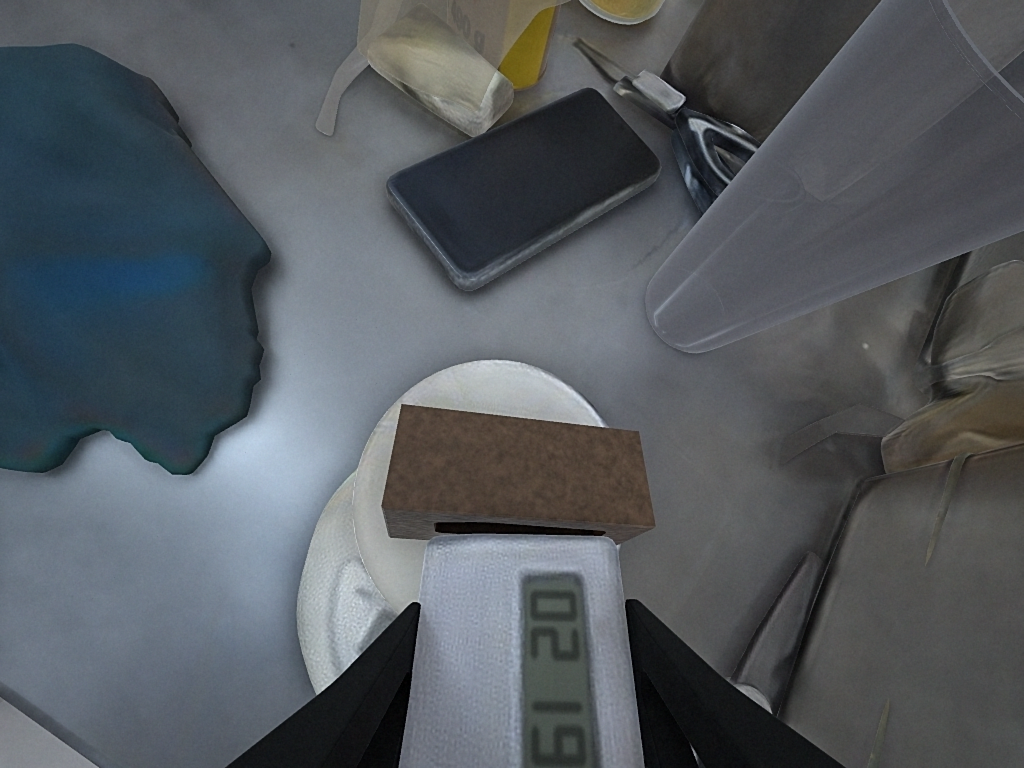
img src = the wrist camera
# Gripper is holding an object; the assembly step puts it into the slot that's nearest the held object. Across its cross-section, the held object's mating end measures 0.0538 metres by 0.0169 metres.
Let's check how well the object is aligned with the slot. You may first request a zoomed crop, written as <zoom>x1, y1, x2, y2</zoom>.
<zoom>350, 408, 710, 768</zoom>
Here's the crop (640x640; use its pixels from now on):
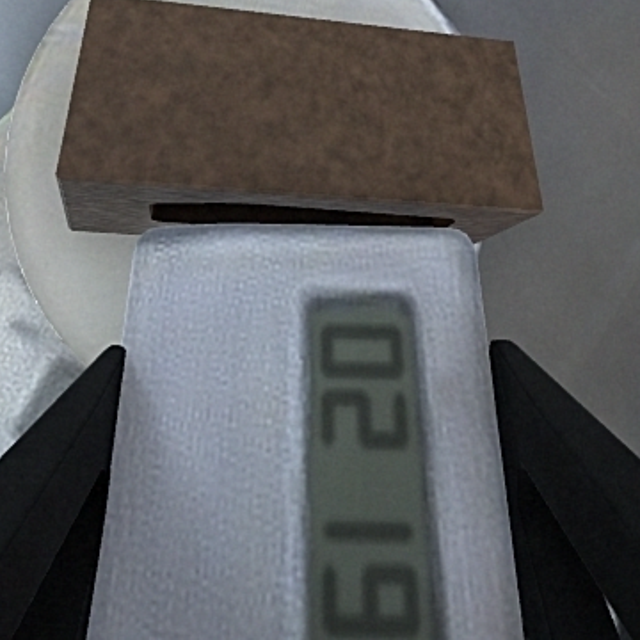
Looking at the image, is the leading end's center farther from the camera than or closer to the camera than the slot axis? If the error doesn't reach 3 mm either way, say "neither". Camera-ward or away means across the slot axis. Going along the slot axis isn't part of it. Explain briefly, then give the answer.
Leading end at (305, 233), slot at (303, 219)
Gap along the axis ≈ 4.5 mm
Pushed straight in, it lands at (305, 204)
Its miss has a component of 15.5 px closer to the camera
Scale that way ≈ 1.42 px/mm
Offset = 15.5 / 1.42 = 10.9 mm
=> Closer
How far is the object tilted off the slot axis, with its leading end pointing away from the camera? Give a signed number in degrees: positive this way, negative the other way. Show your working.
If it were straight, the object would be seen about 78° from end-on
It's seen about 78° from end-on
Its tail end leans 78 - 78 = 0°
=> 0
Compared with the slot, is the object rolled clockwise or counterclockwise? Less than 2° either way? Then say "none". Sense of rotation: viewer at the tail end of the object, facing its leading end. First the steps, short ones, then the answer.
Across its leading end, its midline runs from (145, 230) to (466, 235)
Matched to the slot, that would run from (143, 222) to (456, 242)
So it's rolled about 12° counterclockwise
=> Counterclockwise
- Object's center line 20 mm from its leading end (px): (305, 377)
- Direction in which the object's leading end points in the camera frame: [0.02, -0.83, 0.55]
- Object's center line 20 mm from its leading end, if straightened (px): (305, 377)
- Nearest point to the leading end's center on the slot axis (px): (303, 246)
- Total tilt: 0°
